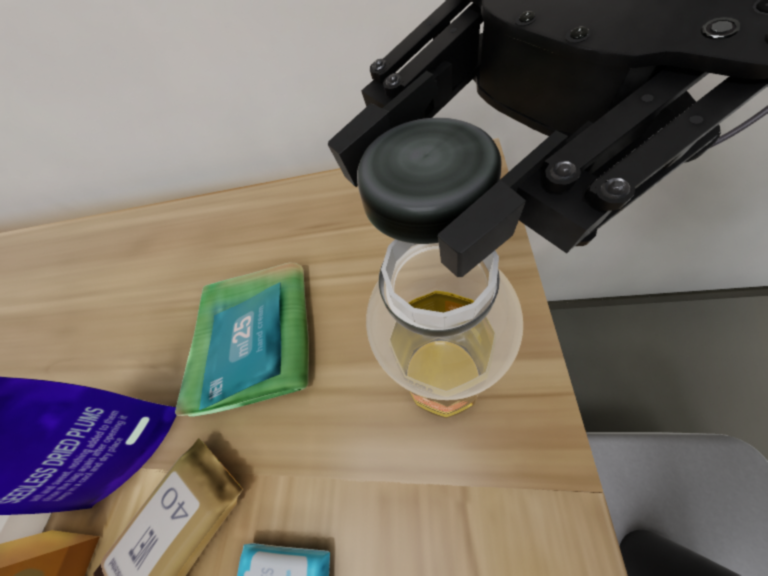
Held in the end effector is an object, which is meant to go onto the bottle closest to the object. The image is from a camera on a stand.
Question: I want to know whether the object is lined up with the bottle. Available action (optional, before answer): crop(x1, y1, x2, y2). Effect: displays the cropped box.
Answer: crop(260, 80, 570, 390)
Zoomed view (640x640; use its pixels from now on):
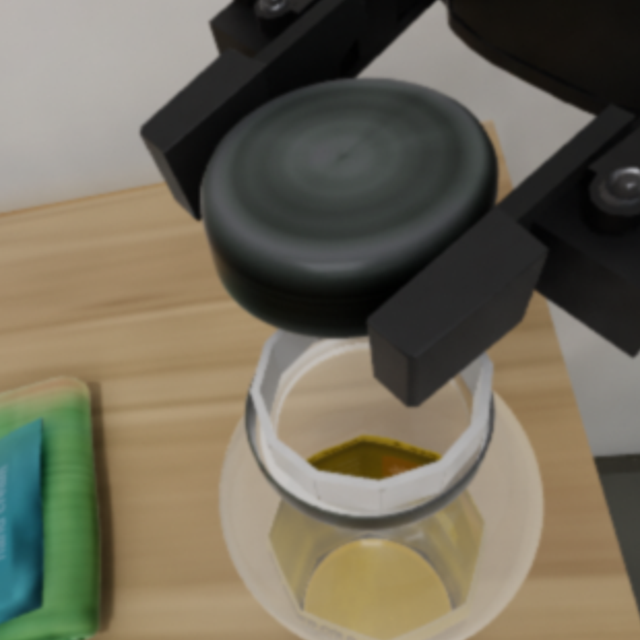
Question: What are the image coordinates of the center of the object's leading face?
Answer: [344, 231]
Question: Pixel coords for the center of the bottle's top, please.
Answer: [367, 378]
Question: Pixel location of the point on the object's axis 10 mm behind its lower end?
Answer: [342, 175]
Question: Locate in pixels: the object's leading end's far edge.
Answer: [339, 144]
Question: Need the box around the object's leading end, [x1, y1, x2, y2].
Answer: [213, 143, 486, 341]
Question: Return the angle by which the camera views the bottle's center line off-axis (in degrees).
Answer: 32°
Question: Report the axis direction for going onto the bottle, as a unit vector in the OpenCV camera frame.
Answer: [0.20, 0.45, 0.87]
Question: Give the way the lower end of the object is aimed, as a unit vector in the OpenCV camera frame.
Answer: [0.16, 0.46, 0.87]
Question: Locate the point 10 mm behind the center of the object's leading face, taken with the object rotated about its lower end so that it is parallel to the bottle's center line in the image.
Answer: [339, 176]
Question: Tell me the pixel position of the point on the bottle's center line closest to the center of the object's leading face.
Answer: [366, 344]
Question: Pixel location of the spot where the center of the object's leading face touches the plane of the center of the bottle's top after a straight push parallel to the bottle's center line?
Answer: [346, 271]
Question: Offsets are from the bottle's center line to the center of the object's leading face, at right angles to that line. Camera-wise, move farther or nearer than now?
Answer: Nearer
